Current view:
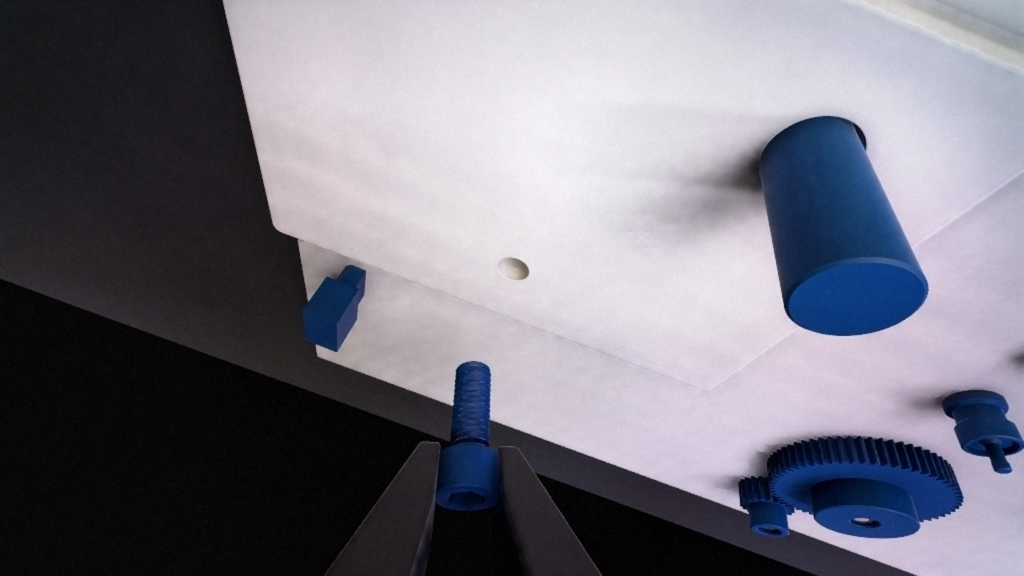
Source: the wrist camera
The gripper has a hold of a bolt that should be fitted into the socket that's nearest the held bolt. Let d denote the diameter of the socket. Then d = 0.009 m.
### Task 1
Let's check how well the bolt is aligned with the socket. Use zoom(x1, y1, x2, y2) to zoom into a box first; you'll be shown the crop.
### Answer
zoom(330, 220, 650, 540)
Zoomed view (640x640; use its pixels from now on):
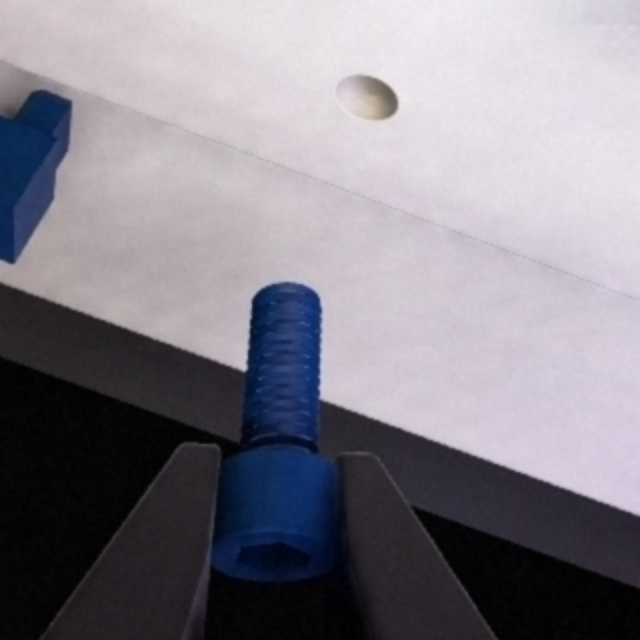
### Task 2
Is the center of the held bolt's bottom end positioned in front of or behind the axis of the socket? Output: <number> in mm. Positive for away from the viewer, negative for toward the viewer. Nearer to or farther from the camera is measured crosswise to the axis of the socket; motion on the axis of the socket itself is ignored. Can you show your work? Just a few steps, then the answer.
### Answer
Leading end at (287, 302), socket at (366, 98)
Gap along the axis ≈ 35.4 mm
Pushed straight in, it lands at (363, 89)
Its miss has a component of 8.0 px toward the viewer
Scale that way ≈ 4.75 px/mm
Offset = 8.0 / 4.75 = 1.7 mm
=> -1.7
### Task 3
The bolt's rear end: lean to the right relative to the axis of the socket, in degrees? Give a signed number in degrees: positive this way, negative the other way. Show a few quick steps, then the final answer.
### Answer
Leading end at (287, 302)
20 mm back along its center line: (278, 471)
If it were straight, that would be at (227, 470)
The difference has a component of 48.0 px to the right
At about 9.94 px/mm, that's 48.0 / 9.94 = 4.8 mm
Its rear end leans asin(4.8 / 20) = 14° that way, so its leading end points to the left
=> 14
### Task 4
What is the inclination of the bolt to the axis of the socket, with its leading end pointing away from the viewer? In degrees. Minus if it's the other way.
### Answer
7
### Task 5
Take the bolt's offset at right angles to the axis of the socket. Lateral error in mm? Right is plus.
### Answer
-0.8 mm
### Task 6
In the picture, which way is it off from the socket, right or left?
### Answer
left
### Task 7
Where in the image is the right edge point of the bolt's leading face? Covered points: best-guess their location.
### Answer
(321, 307)
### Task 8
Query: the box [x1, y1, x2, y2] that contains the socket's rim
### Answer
[335, 75, 397, 121]
